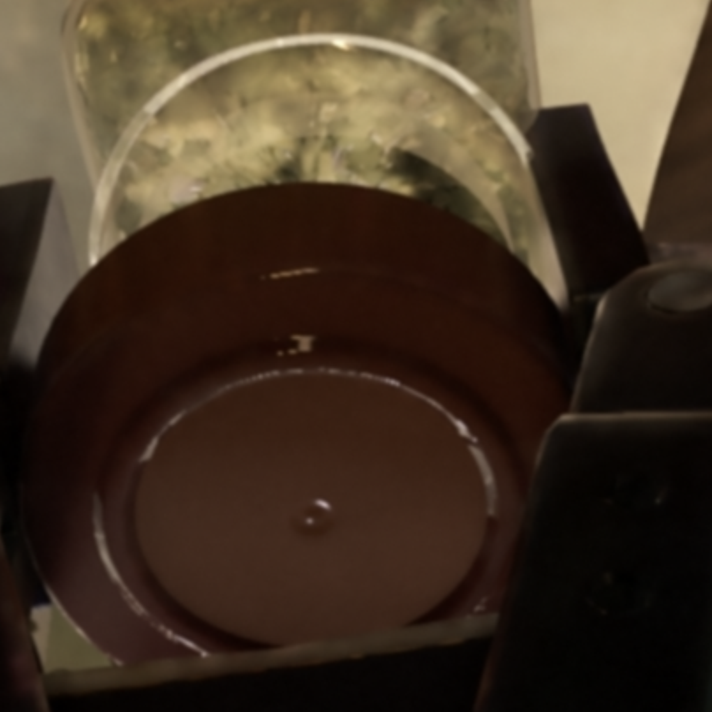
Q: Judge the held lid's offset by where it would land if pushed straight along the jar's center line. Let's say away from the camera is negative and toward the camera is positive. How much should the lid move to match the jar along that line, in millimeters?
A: +7 mm

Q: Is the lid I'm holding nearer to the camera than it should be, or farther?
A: It's farther than it should be.

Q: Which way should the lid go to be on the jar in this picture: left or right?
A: right

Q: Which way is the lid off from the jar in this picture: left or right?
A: left

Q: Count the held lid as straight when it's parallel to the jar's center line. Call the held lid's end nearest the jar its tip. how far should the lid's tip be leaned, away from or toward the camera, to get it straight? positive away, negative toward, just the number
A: +2°

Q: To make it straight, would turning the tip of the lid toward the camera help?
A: No

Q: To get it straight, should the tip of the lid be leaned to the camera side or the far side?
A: Lean it 2° to the far side.
